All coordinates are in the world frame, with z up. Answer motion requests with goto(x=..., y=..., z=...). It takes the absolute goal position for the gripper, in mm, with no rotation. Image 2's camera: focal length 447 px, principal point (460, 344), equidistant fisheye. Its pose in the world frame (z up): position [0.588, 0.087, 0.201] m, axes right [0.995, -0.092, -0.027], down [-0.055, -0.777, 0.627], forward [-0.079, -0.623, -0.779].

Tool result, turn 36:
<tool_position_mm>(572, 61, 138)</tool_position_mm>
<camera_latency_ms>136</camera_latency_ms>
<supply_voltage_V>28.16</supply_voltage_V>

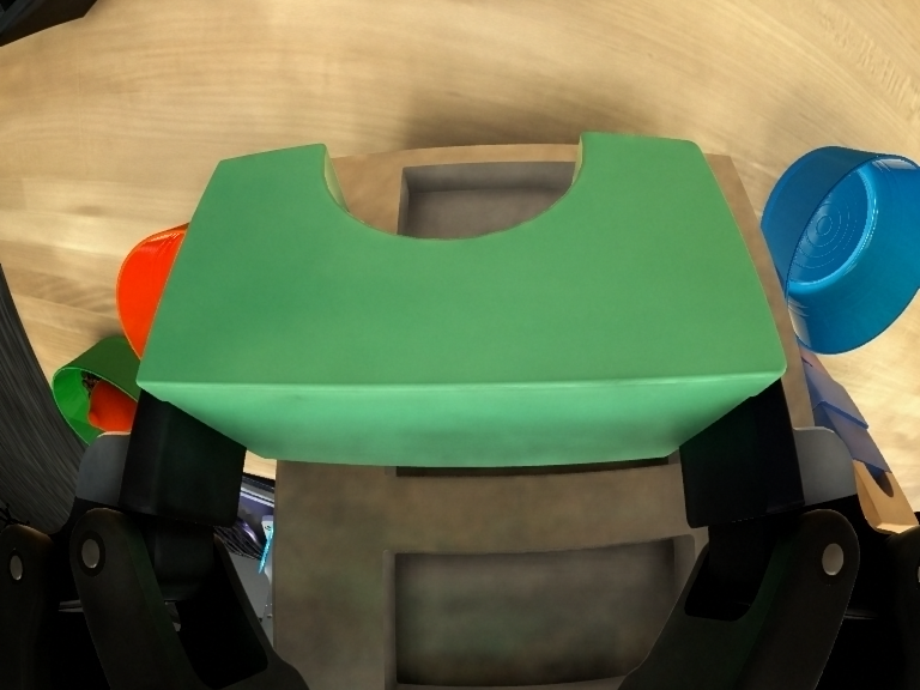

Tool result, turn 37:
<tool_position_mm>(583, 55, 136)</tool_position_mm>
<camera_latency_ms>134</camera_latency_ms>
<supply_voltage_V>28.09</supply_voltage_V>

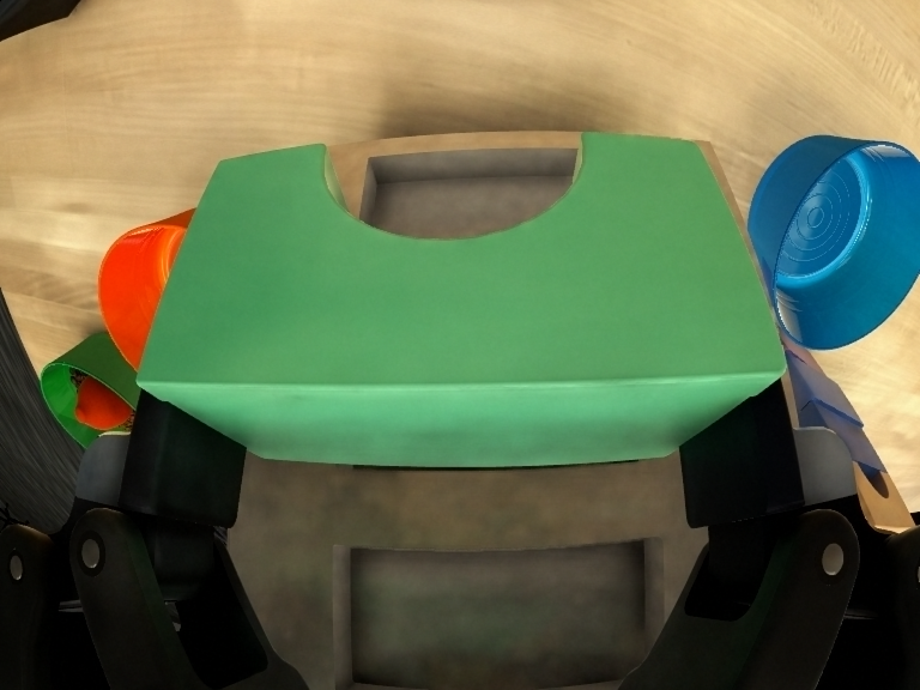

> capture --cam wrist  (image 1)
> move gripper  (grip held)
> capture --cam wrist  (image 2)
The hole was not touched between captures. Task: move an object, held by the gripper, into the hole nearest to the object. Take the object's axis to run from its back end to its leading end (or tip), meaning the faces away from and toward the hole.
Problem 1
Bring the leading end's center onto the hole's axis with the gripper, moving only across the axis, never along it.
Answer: goto(x=589, y=56, z=133)
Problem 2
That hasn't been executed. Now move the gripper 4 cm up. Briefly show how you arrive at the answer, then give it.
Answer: Now at (583, 55, 136)
Move by (0, 0, 40)
x: 583 + 0 = 583
y: 55 + 0 = 55
z: 136 + 40 = 176
Answer: goto(x=583, y=55, z=176)
